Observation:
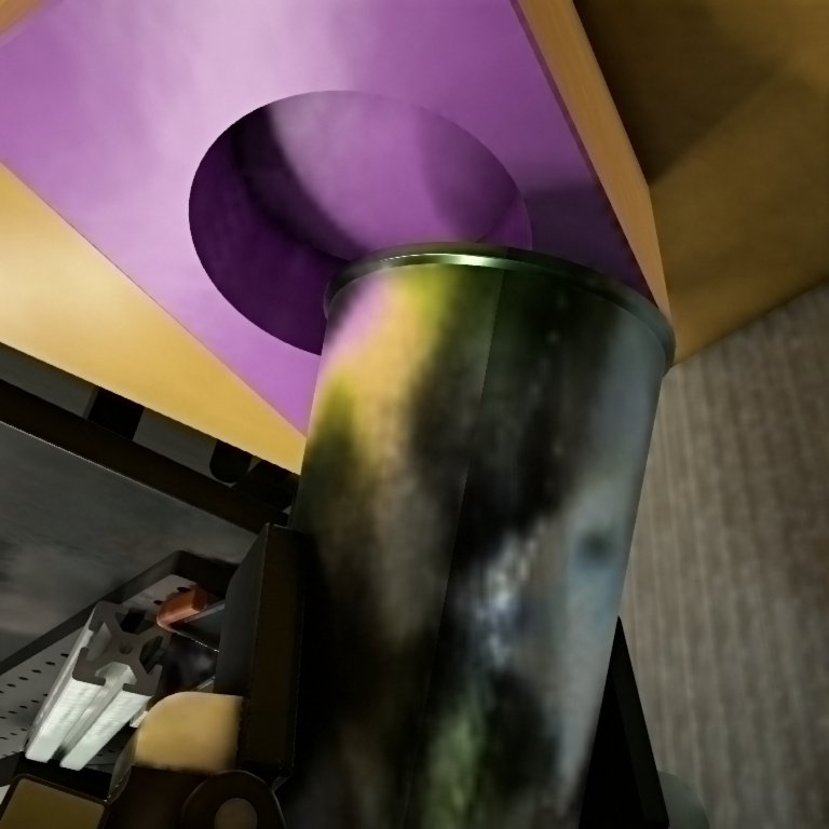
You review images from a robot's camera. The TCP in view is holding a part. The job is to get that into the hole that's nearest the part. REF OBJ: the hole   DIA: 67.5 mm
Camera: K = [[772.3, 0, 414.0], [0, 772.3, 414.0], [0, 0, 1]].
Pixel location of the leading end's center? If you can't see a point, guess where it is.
[494, 334]
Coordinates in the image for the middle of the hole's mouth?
[360, 251]
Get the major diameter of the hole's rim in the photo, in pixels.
347 px
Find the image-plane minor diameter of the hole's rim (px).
268 px
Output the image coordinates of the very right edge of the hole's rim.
[529, 267]
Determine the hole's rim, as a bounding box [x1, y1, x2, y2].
[188, 90, 531, 364]
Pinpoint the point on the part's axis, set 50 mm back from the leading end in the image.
[447, 594]
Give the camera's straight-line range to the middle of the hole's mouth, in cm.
15.7 cm
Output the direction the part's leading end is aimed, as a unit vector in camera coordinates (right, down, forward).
[0.19, -0.94, 0.29]
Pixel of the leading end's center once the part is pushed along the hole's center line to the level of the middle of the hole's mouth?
[495, 284]
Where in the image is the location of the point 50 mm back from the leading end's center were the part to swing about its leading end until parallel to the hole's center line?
[489, 570]
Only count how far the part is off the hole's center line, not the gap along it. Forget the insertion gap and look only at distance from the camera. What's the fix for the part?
Move it toward the camera.
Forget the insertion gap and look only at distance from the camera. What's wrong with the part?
Too far from the camera.
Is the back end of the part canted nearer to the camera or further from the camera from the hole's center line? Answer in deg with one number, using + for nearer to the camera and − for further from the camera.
-20.8
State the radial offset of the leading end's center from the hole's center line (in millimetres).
28.3 mm
